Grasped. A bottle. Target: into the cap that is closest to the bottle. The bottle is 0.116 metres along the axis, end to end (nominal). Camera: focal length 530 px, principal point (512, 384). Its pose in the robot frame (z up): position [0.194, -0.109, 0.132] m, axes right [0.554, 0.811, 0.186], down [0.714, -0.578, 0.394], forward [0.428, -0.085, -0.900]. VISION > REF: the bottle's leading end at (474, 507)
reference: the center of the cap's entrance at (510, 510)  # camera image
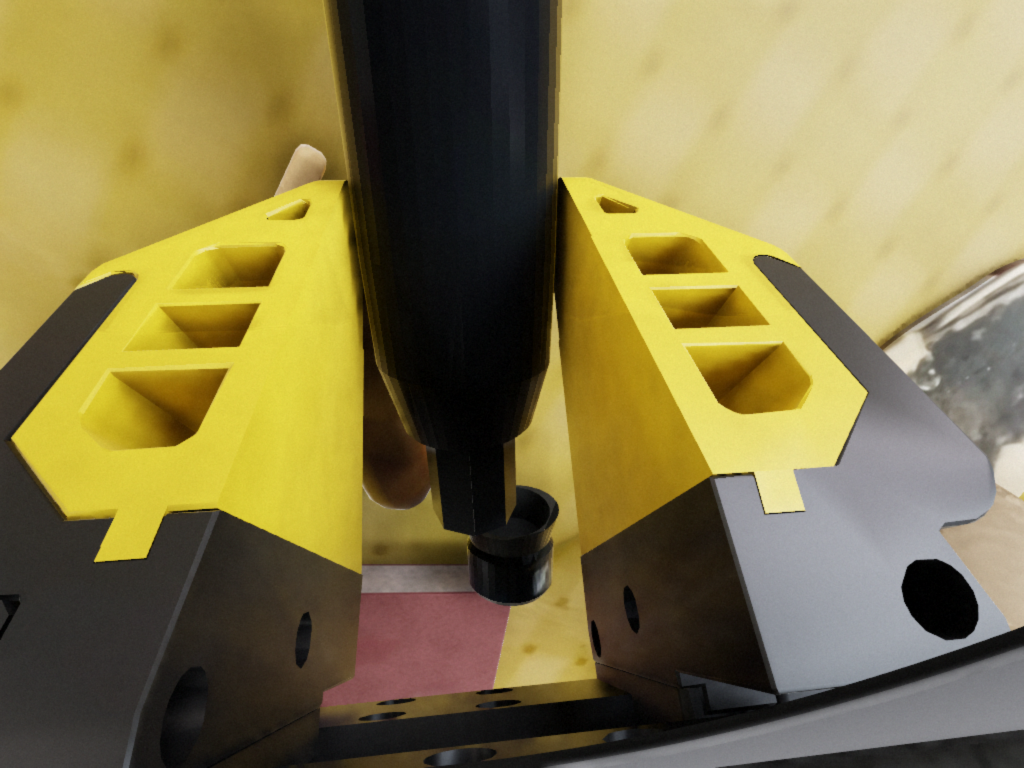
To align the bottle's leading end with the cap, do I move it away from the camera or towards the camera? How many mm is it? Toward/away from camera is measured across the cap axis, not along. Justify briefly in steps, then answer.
Leading end at (474, 507), cap at (510, 510)
Gap along the axis ≈ 14.9 mm
Pushed straight in, it lands at (476, 557)
Its miss has a component of 45.9 px towards the camera
Scale that way ≈ 2.6 px/mm
Offset = 45.9 / 2.6 = 17.7 mm
=> Away, 17.7 mm

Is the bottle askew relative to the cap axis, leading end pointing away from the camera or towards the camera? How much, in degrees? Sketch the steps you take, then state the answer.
If it were straight, the bottle would be seen about 53° from end-on
It's seen about 50° from end-on
Its back end leans 53 - 50 = 3° towards the camera, so its leading end points away from the camera
=> Away, 3°

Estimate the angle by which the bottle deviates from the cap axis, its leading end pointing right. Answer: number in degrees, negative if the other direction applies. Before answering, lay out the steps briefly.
Leading end at (474, 507)
50 mm back along its center line: (463, 295)
If it were straight, that would be at (468, 291)
The difference has a component of 3.8 px left
At about 5.34 px/mm, that's 3.8 / 5.34 = 0.7 mm
Its back end leans asin(0.7 / 50) = 1° that way, so its leading end points right
=> 1

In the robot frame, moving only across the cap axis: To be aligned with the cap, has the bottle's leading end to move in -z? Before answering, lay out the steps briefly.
Move right ≈ 8.9 mm, along [0.56, 0.82, 0.15]
Move away from the camera ≈ 17.6 mm, along [0.08, 0.13, -0.99]
z: 8.9 × 0.15 + 17.6 × -0.99 = -16.1 mm
=> Yes

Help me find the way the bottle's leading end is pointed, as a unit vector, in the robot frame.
[0.84, -0.55, -0.06]

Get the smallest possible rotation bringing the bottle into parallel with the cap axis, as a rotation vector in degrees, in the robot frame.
[-2, -2, -1]
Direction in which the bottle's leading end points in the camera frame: [0.01, 0.89, 0.45]
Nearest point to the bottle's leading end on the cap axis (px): (510, 464)
